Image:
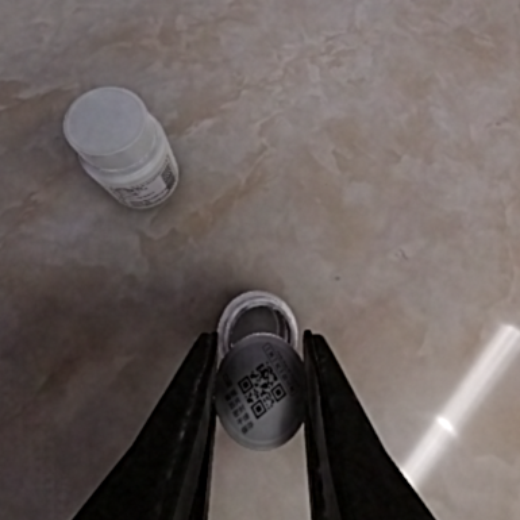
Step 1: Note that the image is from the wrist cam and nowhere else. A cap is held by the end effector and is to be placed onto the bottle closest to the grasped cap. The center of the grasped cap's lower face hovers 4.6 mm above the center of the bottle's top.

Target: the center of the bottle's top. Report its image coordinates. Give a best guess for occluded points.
[262, 339]
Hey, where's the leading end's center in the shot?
[262, 384]
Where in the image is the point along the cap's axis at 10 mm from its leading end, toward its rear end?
[262, 388]
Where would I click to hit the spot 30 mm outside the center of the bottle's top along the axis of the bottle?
[273, 352]
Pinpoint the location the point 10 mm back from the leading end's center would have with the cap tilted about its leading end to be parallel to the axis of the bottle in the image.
[265, 393]
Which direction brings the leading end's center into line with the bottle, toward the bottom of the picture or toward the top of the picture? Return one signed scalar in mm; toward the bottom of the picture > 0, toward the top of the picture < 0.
-11.1
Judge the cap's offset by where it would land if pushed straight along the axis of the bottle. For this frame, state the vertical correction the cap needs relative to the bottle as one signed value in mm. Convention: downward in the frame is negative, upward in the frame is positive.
+11.1 mm
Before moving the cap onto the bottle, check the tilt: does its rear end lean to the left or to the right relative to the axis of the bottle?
Left
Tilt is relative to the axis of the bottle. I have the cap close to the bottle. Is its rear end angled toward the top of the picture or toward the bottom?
Top
